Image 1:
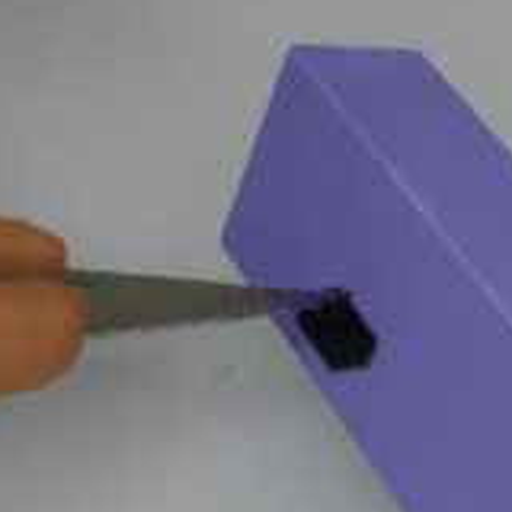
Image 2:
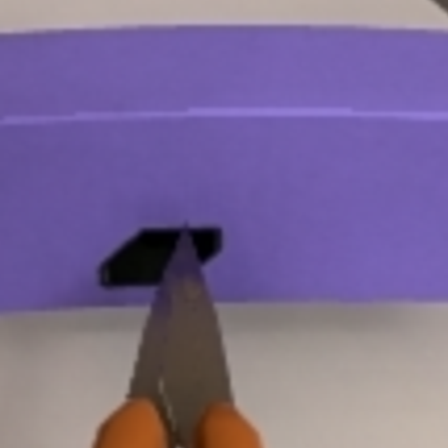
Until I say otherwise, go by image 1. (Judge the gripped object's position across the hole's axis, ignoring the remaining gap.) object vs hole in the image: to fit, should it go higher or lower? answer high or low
low
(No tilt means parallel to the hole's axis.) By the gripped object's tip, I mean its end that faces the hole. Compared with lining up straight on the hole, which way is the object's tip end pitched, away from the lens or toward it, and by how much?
Toward the lens, 4°
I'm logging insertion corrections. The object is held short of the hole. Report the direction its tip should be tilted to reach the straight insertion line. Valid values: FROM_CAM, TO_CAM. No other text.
FROM_CAM
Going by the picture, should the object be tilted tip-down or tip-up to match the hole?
tip-up
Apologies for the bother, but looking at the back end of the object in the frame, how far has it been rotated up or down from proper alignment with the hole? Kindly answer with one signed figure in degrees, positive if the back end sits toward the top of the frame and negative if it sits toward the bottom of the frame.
+4°
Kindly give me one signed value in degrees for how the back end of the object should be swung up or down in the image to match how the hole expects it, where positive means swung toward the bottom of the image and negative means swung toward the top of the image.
+4°
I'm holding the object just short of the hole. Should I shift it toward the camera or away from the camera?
I should shift it away from the camera.
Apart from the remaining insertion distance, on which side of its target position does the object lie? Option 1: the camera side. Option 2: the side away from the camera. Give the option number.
1
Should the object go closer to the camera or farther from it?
Farther
